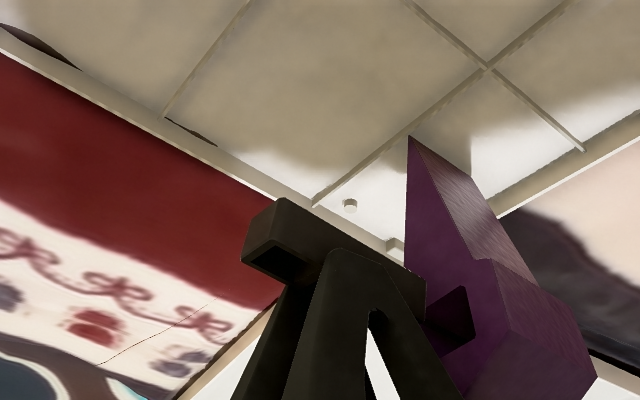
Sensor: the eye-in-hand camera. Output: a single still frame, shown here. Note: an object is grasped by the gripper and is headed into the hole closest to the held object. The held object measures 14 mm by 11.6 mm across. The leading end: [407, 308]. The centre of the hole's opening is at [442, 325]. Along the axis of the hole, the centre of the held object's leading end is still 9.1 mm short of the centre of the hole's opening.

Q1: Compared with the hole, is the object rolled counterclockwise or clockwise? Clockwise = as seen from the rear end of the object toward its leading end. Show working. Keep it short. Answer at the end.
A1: Across its leading end, its midline runs from [406, 330] to [409, 287]
Matched to the hole, that would run from [409, 328] to [405, 289]
So it's rolled about 12° clockwise
So: clockwise
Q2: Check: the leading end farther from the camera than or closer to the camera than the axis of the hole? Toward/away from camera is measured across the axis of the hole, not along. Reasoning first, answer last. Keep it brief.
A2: Leading end at [407, 308], hole at [442, 325]
Gap along the axis ≈ 9.1 mm
Pushed straight in, it lands at [434, 321]
Its miss has a component of 9.3 px farther from the camera
Scale that way ≈ 2.71 px/mm
Offset = 9.3 / 2.71 = 3.4 mm
So: farther
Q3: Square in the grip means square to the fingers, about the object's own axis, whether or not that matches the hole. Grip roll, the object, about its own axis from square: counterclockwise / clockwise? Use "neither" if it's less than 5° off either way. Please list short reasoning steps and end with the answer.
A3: Across its leading end, its midline runs from [406, 330] to [409, 287]
Square in the fingers, that would run from [408, 329] to [406, 289]
So it's rolled about 8° clockwise
So: clockwise
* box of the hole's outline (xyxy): [413, 282, 476, 369]
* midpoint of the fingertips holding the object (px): [333, 273]
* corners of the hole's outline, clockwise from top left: [413, 316], [464, 282], [476, 337], [420, 369]
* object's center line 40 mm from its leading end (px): [274, 235]
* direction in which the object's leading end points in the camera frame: [0.78, 0.48, 0.40]
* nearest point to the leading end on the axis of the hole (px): [415, 312]
